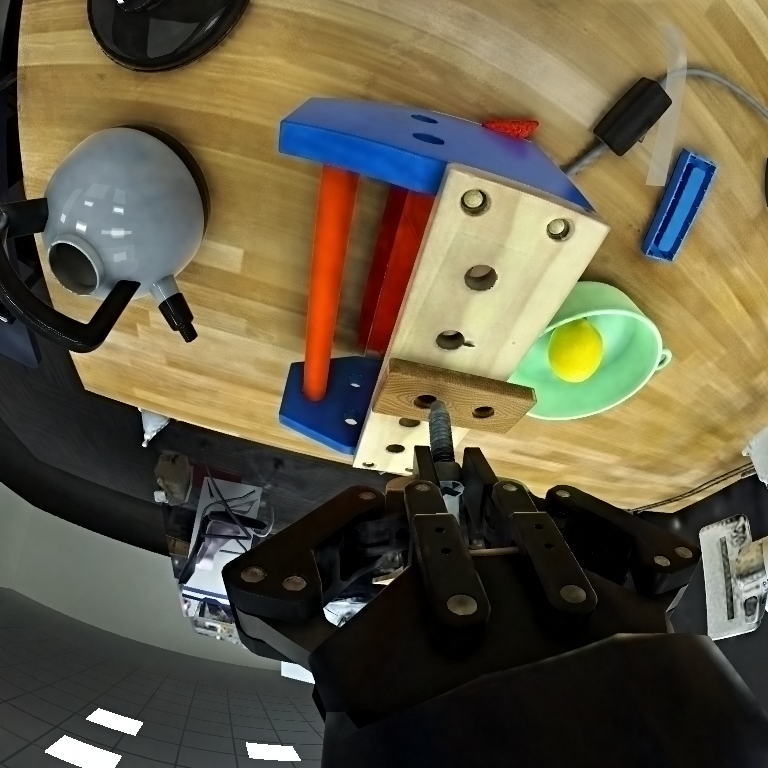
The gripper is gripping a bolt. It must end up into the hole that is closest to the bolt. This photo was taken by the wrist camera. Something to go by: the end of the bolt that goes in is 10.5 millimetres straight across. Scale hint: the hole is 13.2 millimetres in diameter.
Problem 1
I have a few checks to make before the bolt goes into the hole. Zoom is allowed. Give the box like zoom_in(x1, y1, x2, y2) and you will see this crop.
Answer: zoom_in(360, 360, 480, 480)
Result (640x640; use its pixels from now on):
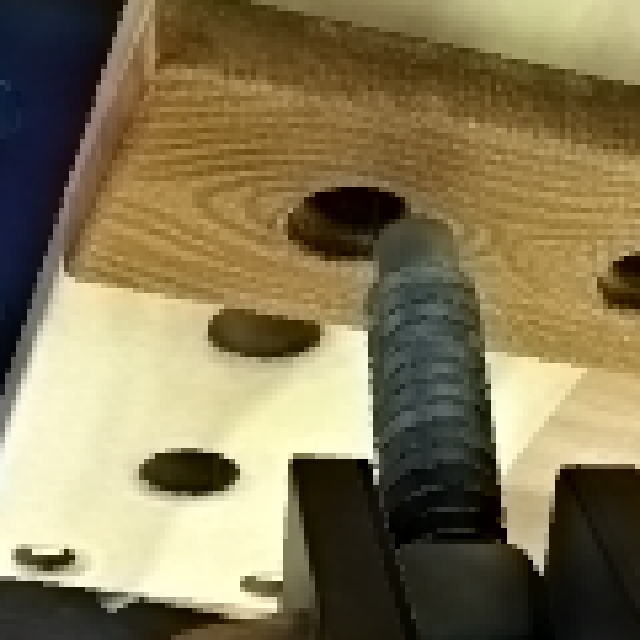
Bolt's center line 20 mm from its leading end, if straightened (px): (423, 418)
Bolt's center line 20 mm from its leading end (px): (430, 398)
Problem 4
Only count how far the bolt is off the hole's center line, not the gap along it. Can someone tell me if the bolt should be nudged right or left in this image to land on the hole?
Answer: It should be nudged left.
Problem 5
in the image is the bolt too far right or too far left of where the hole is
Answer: too far right
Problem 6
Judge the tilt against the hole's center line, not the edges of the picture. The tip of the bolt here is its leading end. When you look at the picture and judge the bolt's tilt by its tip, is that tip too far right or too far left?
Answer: The tip is too far left.
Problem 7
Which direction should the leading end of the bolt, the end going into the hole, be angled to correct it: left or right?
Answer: right
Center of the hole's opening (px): (352, 225)
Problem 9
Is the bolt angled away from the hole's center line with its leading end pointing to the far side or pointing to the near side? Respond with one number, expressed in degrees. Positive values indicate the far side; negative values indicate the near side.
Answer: 10
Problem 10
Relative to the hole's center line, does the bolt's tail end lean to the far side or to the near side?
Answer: Near side
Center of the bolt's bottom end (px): (415, 242)
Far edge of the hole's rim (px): (354, 260)
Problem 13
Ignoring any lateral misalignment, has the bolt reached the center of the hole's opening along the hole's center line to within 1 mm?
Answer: No
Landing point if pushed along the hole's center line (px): (413, 190)
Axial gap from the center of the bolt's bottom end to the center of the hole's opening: 6 mm
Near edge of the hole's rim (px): (350, 189)
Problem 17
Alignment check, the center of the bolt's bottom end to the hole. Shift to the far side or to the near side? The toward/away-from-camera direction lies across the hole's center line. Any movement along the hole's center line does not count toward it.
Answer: Far side
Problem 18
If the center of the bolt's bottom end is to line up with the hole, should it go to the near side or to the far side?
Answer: Far side
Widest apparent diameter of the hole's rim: 127 px
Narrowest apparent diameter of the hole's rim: 71 px
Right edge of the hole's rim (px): (415, 223)
